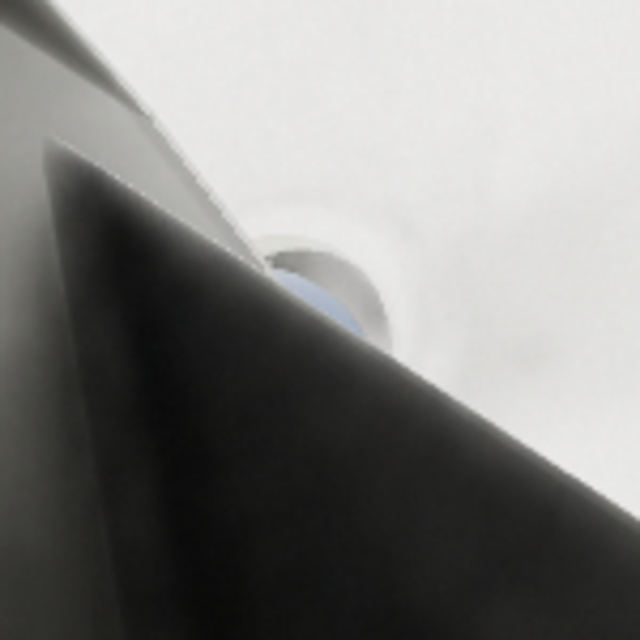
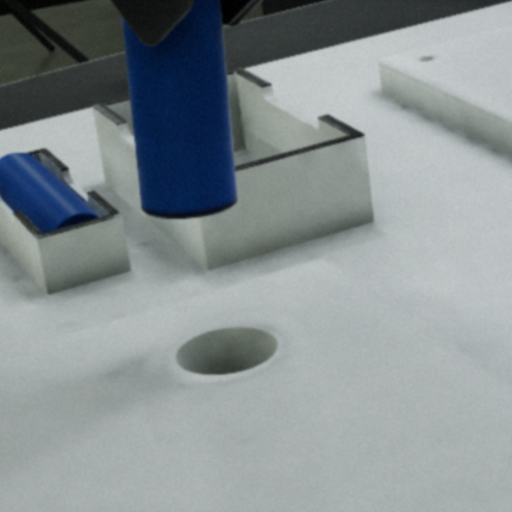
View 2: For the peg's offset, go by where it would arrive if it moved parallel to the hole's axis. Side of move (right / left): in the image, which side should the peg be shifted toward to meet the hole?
Right

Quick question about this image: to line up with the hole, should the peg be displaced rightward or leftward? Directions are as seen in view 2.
It should be displaced rightward.

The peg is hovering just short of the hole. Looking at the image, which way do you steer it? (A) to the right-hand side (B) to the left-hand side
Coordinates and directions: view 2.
A

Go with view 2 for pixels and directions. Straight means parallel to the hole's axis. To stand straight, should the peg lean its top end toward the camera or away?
toward

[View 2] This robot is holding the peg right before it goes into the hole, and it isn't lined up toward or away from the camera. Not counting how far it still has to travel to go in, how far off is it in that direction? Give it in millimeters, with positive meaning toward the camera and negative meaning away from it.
-3.5 mm

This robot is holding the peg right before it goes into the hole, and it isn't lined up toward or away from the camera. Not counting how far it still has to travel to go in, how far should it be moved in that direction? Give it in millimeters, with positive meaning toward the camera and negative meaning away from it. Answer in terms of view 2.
+3.5 mm

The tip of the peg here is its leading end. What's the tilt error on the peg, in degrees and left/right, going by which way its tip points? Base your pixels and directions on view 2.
3.1° left

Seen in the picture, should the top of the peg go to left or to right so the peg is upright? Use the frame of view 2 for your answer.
left

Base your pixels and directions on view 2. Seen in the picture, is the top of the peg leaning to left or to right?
right
